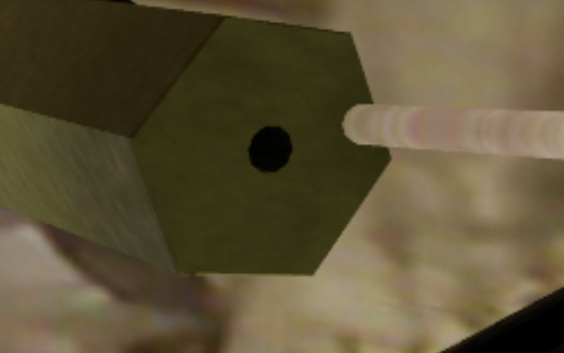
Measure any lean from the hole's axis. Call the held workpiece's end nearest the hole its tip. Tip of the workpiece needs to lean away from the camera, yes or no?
No
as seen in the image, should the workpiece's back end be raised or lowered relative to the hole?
it should be lowered.
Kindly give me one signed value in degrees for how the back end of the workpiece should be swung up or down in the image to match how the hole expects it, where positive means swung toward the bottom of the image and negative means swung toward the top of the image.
+4°
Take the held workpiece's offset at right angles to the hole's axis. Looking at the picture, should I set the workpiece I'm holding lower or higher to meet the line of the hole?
lower
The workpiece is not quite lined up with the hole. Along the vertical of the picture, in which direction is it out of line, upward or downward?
Upward
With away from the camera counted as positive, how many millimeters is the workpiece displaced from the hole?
3.2 mm
